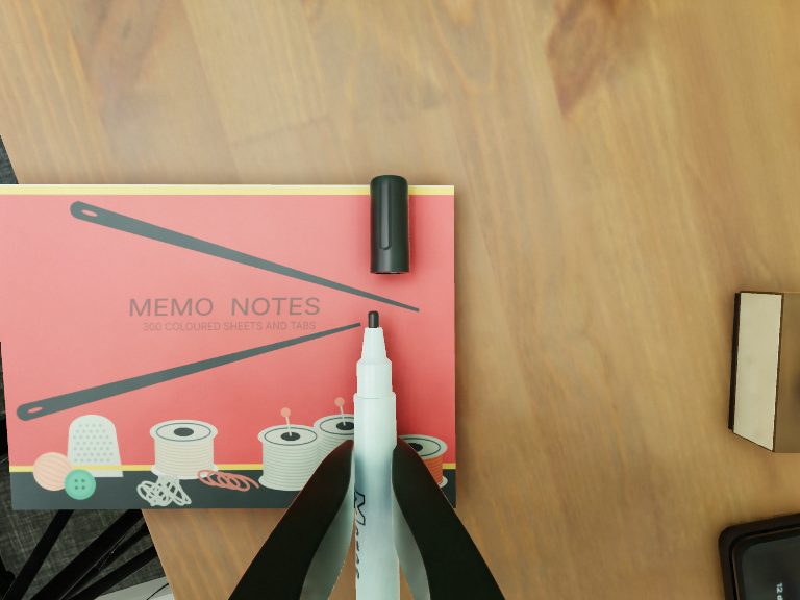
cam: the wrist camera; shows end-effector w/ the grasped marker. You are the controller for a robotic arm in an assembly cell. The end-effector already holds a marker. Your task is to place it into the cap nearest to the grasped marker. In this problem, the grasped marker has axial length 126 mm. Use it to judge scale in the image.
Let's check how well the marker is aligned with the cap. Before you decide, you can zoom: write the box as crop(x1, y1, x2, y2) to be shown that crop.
crop(300, 240, 440, 380)
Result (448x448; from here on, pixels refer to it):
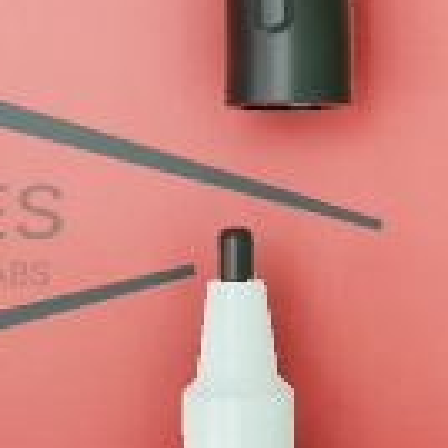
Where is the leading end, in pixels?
(235, 226)
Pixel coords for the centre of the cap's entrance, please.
(289, 107)
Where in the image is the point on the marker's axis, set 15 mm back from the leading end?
(237, 363)
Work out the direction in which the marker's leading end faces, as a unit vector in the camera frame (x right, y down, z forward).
[-0.02, -1.00, 0.03]
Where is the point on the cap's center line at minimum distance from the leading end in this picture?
(290, 222)
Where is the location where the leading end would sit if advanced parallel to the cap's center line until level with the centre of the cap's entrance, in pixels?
(234, 103)
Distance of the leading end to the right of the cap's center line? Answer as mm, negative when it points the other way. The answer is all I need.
-6.2
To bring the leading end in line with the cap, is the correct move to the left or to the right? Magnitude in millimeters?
6.2 mm right
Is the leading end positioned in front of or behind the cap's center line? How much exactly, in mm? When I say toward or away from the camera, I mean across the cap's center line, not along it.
Hard to tell from this view: probably between 11.0 mm in front and 17.0 mm behind. I'd look again from closer, or from another side.
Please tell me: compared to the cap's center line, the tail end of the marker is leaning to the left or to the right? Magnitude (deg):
0 deg
